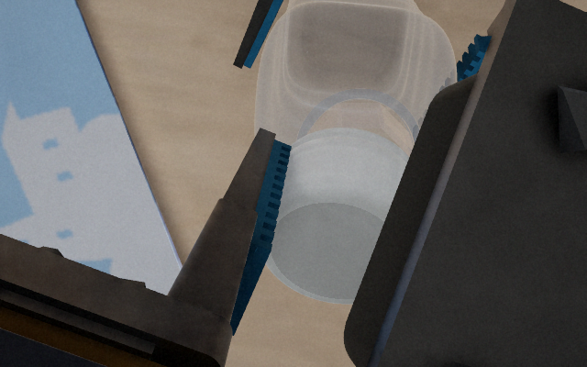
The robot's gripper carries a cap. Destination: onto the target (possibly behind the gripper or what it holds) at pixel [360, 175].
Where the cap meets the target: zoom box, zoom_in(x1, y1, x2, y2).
zoom_in(210, 60, 460, 310)
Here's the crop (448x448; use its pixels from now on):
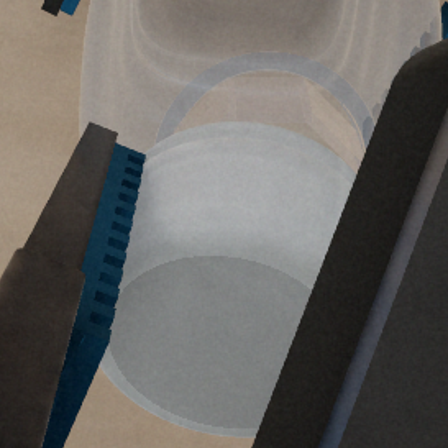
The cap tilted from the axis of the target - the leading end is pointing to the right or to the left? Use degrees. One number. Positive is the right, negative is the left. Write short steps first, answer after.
Leading end at [247, 222]
20 mm back along its center line: [226, 335]
If it were straight, that would be at [250, 289]
The difference has a component of 28.5 px to the left
At about 9.24 px/mm, that's 28.5 / 9.24 = 3.1 mm
Its rear end leans asin(3.1 / 20) = 9° that way, so its leading end points to the right
=> 9
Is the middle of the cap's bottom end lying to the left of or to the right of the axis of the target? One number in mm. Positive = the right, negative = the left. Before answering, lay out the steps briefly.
Leading end at [247, 222], target at [268, 207]
Gap along the axis ≈ 10.5 mm
Pushed straight on, it lands at [245, 193]
Its miss has a component of 21.7 px to the left
Scale that way ≈ 7.73 px/mm
Offset = 21.7 / 7.73 = 2.8 mm
=> -2.8
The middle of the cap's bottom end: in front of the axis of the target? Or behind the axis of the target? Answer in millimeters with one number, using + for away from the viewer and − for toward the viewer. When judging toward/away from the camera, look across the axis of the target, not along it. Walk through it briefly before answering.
Leading end at [247, 222], target at [268, 207]
Gap along the axis ≈ 10.5 mm
Pushed straight on, it lands at [245, 193]
Its miss has a component of 16.4 px toward the viewer
Scale that way ≈ 7.22 px/mm
Offset = 16.4 / 7.22 = 2.3 mm
=> -2.3
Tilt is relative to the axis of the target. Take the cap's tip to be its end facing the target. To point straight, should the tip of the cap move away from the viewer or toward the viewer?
away
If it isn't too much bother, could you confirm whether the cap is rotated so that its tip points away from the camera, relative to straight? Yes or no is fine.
No
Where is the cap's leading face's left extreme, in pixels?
[120, 220]
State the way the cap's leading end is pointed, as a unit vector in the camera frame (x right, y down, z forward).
[0.17, -0.62, 0.76]
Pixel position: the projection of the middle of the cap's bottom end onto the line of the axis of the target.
[271, 237]
